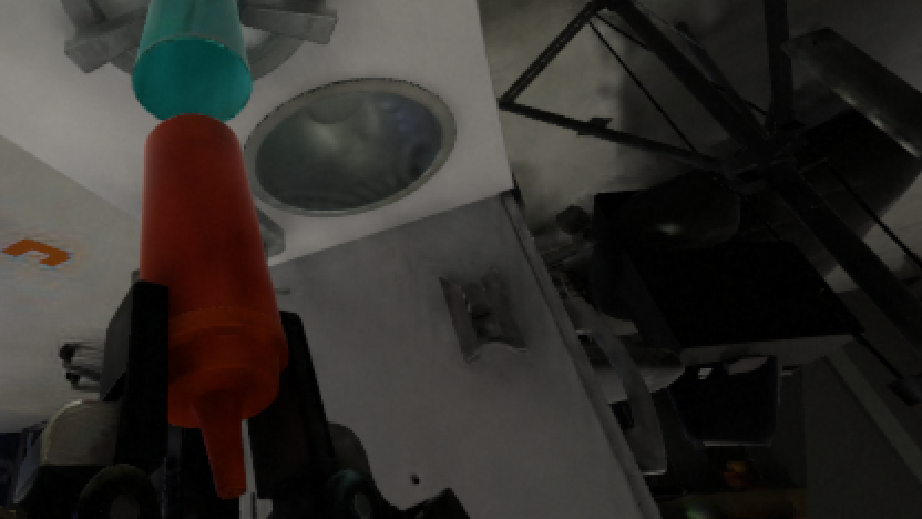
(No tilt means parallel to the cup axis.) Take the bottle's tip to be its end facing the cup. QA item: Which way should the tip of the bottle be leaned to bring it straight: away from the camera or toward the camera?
The tip should be leaned 13° toward the camera.

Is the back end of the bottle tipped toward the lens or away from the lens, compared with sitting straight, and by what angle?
Toward the lens, 13°

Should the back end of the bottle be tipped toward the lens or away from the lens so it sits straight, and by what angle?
Away from the lens, 13°
